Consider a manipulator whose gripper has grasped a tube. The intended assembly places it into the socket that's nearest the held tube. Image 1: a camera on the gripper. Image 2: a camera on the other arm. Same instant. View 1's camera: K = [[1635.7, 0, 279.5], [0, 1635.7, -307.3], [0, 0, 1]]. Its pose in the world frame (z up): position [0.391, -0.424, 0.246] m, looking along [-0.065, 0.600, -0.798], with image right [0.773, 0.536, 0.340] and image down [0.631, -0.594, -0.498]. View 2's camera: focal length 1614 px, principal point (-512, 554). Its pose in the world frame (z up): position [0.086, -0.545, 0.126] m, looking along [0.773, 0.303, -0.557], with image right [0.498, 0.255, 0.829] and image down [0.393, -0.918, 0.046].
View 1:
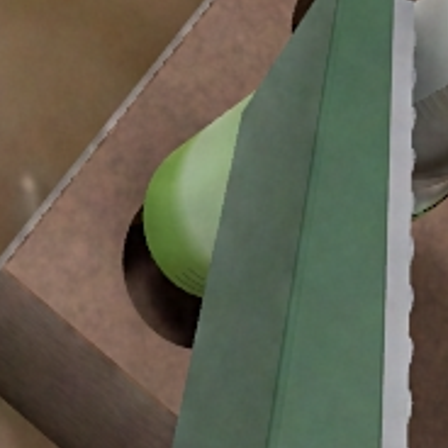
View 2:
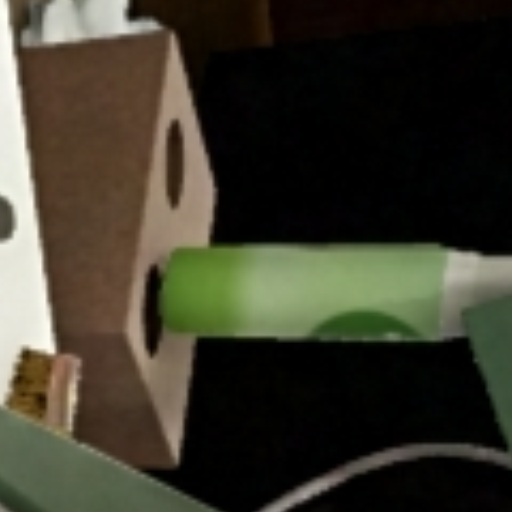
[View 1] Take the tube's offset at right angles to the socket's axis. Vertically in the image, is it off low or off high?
High
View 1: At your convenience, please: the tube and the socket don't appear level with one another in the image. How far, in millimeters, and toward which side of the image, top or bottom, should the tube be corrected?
Toward the bottom, 4 mm
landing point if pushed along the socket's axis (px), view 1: (206, 226)
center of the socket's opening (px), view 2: (153, 310)
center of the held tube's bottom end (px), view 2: (169, 290)
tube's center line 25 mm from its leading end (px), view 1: (281, 179)
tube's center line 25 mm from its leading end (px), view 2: (294, 293)
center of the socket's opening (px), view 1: (205, 261)
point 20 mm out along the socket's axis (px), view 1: (259, 223)
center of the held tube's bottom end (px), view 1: (215, 219)
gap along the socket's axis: 3 mm
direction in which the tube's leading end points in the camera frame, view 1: [-0.33, 0.44, 0.83]
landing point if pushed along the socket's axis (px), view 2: (153, 291)
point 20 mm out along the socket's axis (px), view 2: (251, 307)
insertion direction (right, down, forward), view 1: [-0.34, 0.50, 0.80]
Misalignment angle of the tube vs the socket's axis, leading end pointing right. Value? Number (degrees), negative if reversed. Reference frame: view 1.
1
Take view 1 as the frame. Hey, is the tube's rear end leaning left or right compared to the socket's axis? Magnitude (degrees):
left, 1 deg
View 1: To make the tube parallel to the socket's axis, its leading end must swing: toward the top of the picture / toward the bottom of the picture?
down
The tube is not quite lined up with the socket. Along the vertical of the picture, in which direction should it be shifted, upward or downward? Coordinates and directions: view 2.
Downward
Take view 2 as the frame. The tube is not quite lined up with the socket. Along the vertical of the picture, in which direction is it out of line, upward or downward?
Upward
